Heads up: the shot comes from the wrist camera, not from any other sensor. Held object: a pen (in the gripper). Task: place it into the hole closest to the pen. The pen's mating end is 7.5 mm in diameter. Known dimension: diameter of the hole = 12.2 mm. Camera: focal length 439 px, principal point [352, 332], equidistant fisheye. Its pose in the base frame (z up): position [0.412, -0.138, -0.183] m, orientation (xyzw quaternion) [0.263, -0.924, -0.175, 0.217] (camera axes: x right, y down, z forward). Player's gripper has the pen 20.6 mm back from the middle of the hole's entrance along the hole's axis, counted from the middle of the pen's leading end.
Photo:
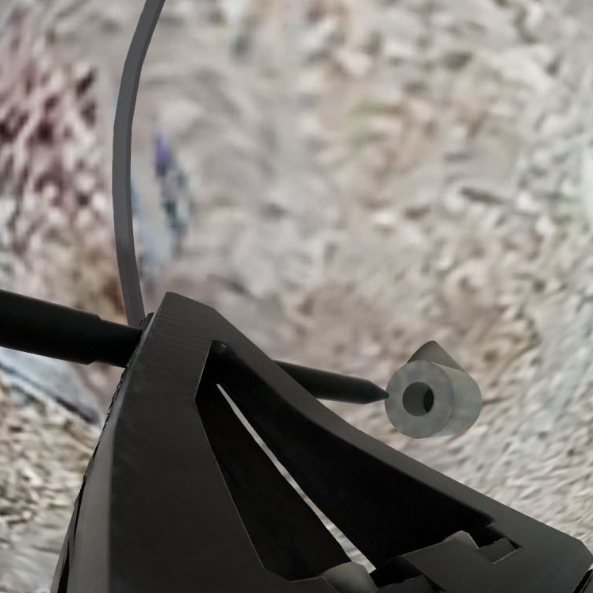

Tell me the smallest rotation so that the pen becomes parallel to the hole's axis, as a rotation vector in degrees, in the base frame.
[1, -5, -1]
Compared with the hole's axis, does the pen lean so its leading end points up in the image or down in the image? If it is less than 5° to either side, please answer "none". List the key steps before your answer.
Leading end at [389, 396]
50 mm back along its center line: [266, 374]
If it were straight, that would be at [278, 382]
The difference has a component of 6.2 px up in the image
At about 4.53 px/mm, that's 6.2 / 4.53 = 1.4 mm
Its back end leans asin(1.4 / 50) = 2° that way, so its leading end points down in the image
Answer: none
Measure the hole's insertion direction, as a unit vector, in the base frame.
[-0.90, 0.00, -0.44]
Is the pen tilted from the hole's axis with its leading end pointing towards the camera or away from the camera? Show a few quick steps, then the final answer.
Leading end at [389, 396]
50 mm back along its center line: [266, 374]
If it were straight, that would be at [278, 382]
The difference has a component of 12.8 px away from the camera
At about 3.23 px/mm, that's 12.8 / 3.23 = 4.0 mm
Its back end leans asin(4.0 / 50) = 5° that way, so its leading end points towards the camera
Answer: towards
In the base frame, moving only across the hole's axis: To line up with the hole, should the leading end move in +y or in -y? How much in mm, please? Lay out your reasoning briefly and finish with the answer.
Move down in the image ≈ 0.1 mm, along [-0.25, 0.82, 0.51]
Move away from the camera ≈ 0.0 mm, along [0.36, 0.57, -0.74]
y: 0.1 × 0.82 + 0.0 × 0.57 = 0.1 mm
Answer: +y, 0.1 mm
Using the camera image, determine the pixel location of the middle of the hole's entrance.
[417, 399]
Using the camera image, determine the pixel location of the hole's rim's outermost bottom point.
[415, 416]
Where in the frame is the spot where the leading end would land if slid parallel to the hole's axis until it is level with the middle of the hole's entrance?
[417, 399]
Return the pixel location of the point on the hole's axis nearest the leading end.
[389, 396]
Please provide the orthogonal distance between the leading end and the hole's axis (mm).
0.1 mm
